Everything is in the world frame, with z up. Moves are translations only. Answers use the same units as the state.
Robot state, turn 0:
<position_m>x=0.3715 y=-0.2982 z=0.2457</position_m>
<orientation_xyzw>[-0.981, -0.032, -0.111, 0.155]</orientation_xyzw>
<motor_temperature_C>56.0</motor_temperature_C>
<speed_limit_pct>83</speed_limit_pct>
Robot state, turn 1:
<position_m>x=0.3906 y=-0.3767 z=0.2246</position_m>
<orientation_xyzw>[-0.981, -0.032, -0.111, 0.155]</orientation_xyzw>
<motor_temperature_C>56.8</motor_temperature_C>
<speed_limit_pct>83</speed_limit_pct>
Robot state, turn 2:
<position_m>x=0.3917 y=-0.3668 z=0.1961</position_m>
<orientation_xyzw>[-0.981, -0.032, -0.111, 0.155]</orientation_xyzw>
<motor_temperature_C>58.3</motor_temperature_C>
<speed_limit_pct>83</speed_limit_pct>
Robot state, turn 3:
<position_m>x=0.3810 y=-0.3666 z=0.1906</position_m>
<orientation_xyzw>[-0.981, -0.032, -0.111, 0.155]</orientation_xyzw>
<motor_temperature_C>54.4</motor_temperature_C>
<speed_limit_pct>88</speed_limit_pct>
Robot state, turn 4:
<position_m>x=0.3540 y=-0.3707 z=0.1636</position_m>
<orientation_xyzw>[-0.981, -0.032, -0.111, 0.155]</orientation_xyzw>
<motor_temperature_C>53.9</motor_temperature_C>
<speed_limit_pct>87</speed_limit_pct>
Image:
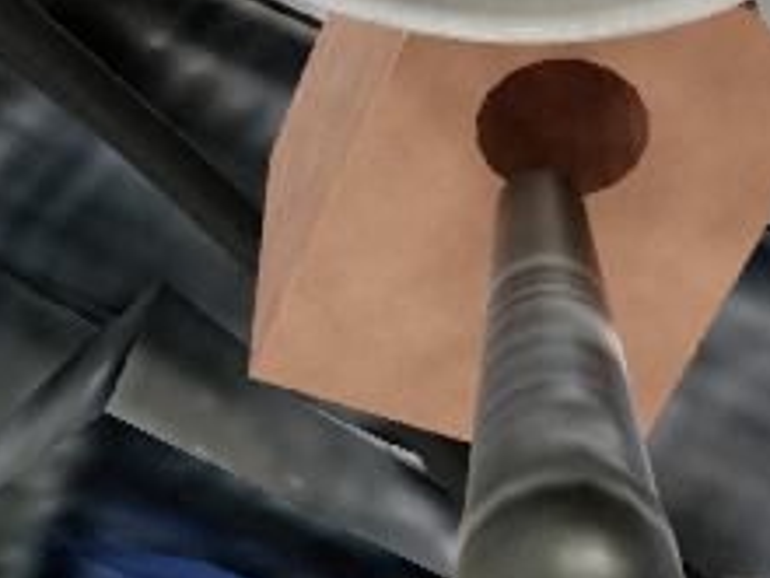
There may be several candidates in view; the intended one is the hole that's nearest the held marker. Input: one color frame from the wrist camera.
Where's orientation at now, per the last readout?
[-0.981, -0.032, -0.111, 0.155]
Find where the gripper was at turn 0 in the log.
x=0.3715 y=-0.2982 z=0.2457
